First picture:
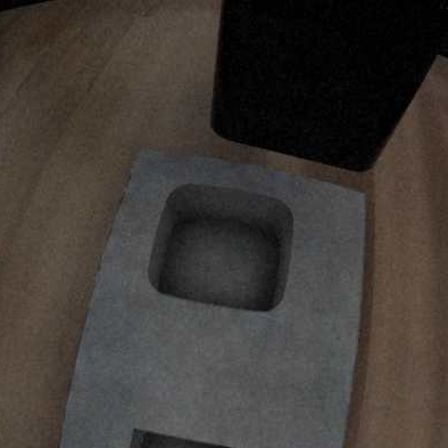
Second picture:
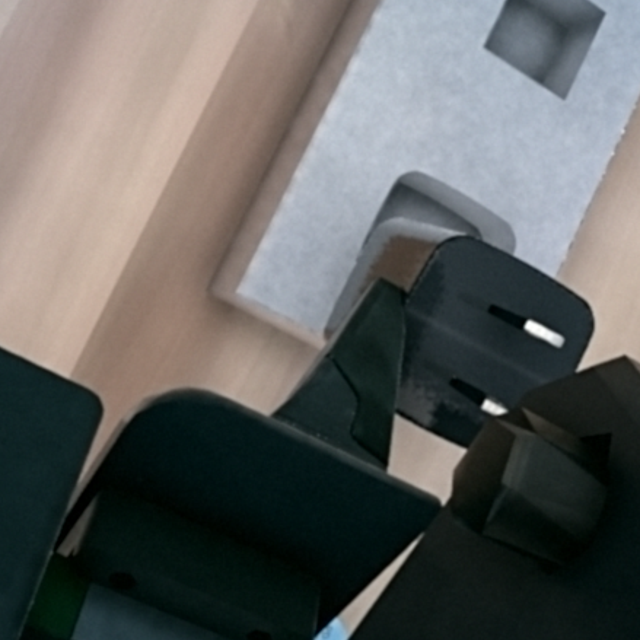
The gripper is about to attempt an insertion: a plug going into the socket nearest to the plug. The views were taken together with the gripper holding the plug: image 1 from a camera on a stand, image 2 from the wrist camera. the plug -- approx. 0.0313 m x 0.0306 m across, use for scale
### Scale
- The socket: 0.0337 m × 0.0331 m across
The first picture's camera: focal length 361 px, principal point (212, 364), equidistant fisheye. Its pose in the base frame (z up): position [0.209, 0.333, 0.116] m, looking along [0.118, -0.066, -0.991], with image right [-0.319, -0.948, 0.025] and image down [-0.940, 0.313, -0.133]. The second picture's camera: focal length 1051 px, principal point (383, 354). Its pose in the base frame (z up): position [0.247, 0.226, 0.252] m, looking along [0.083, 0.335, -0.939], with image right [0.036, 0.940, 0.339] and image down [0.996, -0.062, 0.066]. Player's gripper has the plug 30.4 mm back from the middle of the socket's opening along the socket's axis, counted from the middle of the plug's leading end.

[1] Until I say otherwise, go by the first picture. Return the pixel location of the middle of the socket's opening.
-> (223, 241)
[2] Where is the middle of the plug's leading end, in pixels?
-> (295, 112)
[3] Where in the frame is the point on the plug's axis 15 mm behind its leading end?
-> (315, 49)
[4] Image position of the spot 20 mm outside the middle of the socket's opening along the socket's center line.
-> (228, 196)
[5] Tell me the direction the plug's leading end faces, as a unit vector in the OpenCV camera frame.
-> [-0.08, 0.28, 0.96]
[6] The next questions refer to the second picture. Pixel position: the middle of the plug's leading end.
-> (417, 314)
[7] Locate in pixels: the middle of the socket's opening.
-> (435, 261)
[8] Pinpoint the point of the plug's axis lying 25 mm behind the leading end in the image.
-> (459, 337)
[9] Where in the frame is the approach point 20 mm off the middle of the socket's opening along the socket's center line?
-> (473, 259)
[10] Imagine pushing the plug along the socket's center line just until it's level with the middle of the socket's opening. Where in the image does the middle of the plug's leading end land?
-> (366, 309)
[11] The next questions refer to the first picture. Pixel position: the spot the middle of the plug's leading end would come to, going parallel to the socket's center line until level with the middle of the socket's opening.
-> (270, 195)
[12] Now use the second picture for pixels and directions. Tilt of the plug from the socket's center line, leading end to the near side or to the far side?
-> Far side
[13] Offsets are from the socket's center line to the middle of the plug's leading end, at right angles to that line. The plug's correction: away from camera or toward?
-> Away from the camera.
